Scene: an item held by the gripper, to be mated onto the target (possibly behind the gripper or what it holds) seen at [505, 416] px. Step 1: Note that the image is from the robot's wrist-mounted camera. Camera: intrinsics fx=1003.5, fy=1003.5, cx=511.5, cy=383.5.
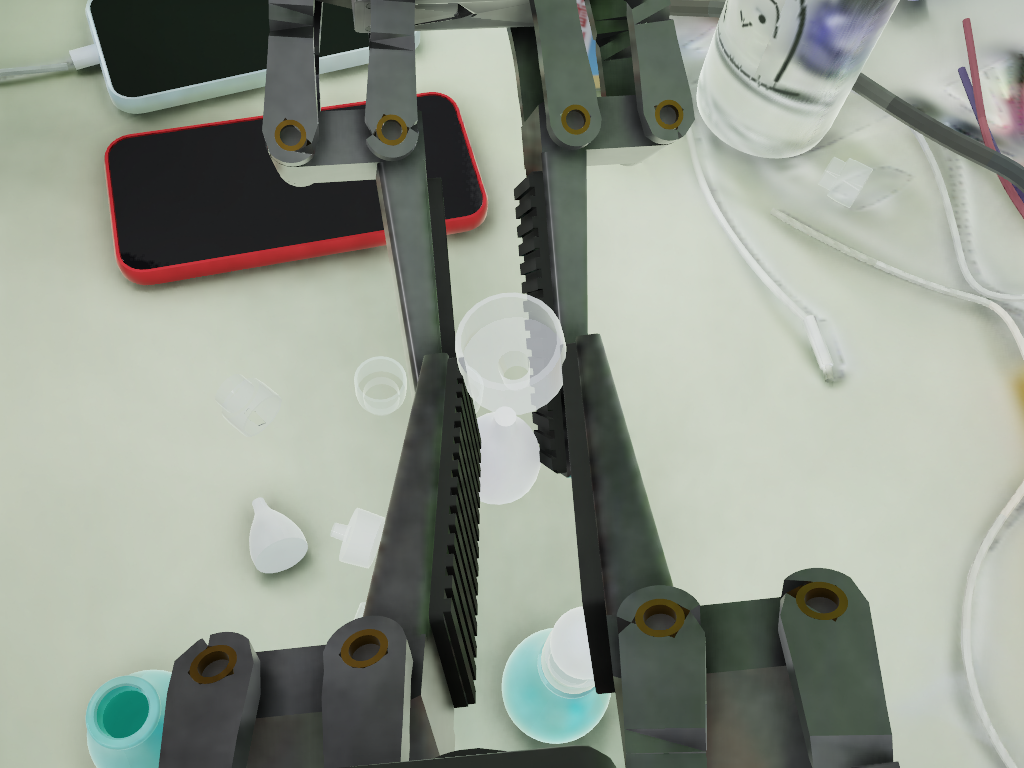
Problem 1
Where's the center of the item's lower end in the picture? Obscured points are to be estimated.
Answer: (516, 378)

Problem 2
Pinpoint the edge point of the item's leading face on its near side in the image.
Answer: (514, 391)

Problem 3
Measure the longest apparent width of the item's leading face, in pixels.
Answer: 28 px

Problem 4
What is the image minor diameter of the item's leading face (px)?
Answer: 26 px

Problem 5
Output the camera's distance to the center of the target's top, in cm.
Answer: 20.7 cm

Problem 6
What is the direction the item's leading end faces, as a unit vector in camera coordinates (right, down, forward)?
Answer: [0.08, 0.39, 0.91]

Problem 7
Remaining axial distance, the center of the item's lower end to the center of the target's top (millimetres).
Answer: 17.4 mm

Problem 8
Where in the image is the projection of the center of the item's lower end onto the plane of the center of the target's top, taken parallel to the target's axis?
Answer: (508, 417)

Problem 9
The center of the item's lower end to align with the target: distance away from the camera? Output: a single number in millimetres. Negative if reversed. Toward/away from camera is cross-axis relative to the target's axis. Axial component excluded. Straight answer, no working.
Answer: 0.0

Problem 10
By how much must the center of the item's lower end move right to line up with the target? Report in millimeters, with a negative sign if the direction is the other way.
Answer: -0.7

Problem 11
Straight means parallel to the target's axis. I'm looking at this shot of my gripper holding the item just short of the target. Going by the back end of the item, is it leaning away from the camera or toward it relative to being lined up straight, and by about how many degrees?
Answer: Toward the camera, 6°

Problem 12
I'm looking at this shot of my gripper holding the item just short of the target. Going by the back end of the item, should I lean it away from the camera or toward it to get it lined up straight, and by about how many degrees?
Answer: Away from the camera, 6°

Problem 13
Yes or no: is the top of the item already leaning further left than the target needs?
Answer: yes

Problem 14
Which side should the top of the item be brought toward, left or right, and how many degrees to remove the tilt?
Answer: Right, 9°
